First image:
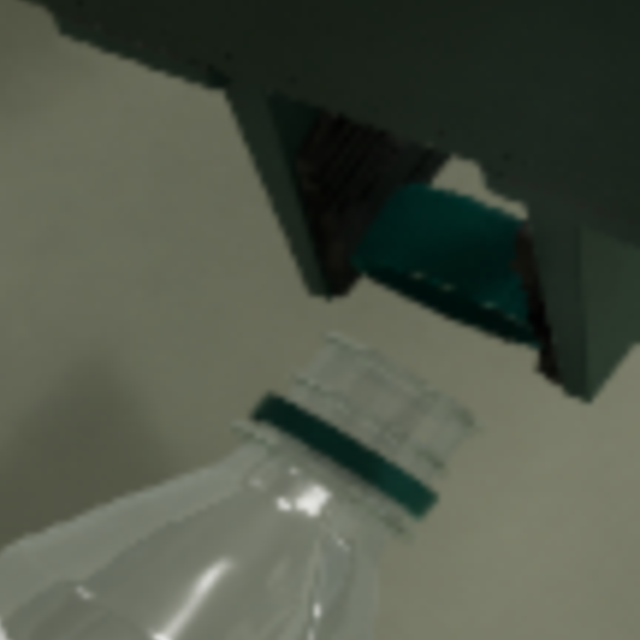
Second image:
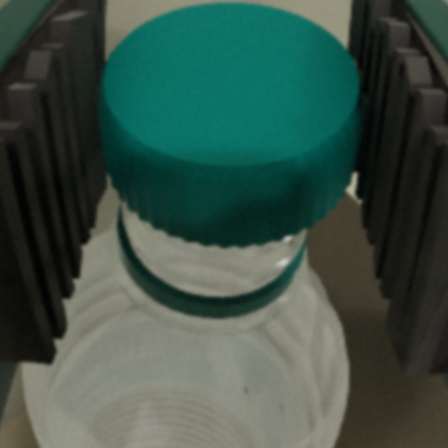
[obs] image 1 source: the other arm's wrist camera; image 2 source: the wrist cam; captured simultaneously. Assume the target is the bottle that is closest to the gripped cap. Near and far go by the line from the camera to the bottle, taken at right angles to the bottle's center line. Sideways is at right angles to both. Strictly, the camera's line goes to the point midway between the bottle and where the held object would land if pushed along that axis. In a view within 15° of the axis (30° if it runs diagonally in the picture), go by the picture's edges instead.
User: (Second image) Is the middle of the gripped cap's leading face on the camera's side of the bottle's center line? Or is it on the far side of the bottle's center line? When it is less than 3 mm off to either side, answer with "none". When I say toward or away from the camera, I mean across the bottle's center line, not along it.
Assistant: Camera's side

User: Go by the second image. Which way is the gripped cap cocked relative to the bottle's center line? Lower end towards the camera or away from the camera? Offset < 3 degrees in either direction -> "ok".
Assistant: ok

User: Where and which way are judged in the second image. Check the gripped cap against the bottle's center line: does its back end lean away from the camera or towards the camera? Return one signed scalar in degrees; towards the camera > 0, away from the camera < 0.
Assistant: 1

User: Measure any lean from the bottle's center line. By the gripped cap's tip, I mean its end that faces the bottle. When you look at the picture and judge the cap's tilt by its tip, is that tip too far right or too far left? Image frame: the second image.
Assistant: The tip is too far right.
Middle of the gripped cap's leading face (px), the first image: [451, 304]
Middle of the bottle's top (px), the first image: [406, 378]
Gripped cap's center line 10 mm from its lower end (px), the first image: [492, 240]
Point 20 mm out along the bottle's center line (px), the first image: [502, 259]
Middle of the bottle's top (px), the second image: [221, 175]
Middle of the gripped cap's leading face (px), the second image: [230, 144]
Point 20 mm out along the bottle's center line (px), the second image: [241, 68]
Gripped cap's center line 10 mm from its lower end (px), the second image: [231, 84]
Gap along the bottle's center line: 11.1 mm
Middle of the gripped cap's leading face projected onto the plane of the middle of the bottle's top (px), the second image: [220, 200]
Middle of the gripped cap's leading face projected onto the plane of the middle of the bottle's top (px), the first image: [398, 370]
